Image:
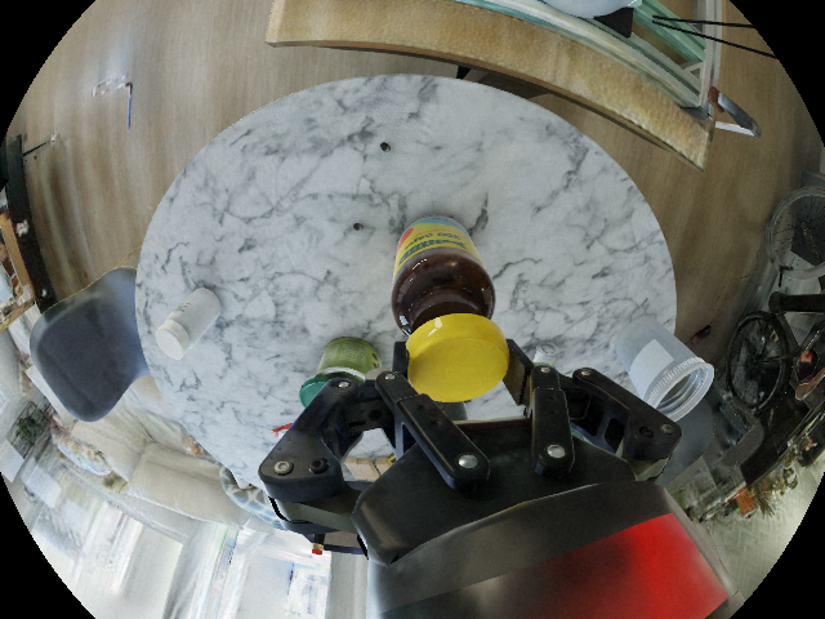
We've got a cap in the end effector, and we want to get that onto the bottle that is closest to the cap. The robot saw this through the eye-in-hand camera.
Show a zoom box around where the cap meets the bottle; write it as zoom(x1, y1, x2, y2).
zoom(320, 210, 540, 430)
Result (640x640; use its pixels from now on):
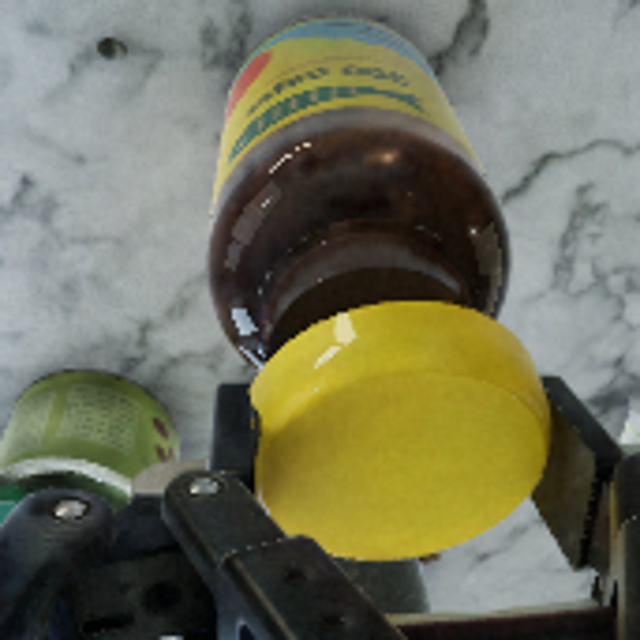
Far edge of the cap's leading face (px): (406, 505)
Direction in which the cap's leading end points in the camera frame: [-0.03, -0.62, 0.78]
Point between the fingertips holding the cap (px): (386, 417)
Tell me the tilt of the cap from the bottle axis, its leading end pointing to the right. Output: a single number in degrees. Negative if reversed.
-1
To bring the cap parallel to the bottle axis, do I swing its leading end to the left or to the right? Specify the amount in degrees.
1° right
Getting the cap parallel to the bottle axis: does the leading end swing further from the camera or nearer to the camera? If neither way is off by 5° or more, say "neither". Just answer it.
Further
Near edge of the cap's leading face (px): (375, 302)
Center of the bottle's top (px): (375, 363)
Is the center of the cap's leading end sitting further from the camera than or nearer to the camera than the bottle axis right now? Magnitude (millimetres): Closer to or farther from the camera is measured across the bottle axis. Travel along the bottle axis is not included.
10 mm nearer
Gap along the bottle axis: 30 mm
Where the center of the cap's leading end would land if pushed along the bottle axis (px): (377, 326)
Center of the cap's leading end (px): (393, 416)
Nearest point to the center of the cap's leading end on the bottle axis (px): (389, 455)
